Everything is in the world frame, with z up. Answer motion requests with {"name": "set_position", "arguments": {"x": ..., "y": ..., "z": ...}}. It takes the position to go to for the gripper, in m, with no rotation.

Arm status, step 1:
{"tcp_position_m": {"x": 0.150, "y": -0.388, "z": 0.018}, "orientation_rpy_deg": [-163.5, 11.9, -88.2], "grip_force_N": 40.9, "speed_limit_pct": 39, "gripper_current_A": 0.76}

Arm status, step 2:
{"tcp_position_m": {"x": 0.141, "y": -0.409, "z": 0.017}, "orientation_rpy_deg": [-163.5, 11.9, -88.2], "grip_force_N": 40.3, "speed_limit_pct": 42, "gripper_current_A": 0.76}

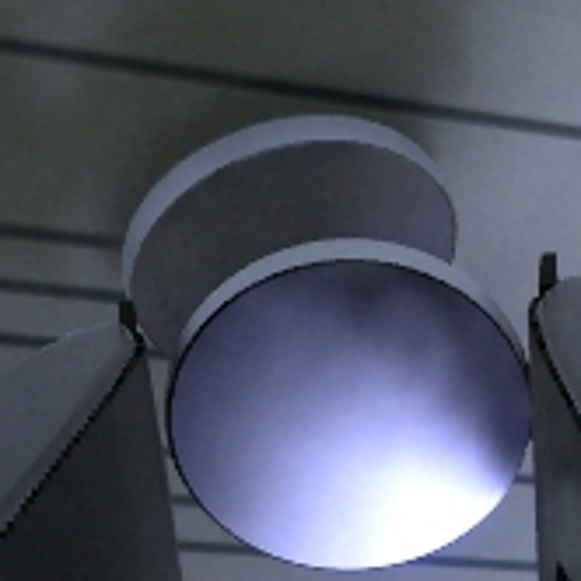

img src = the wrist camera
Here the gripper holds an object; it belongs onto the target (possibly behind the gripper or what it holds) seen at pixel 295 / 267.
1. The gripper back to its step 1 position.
{"name": "set_position", "arguments": {"x": 0.150, "y": -0.388, "z": 0.018}}
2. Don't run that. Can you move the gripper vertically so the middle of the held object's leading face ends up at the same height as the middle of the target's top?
{"name": "set_position", "arguments": {"x": 0.141, "y": -0.409, "z": 0.005}}
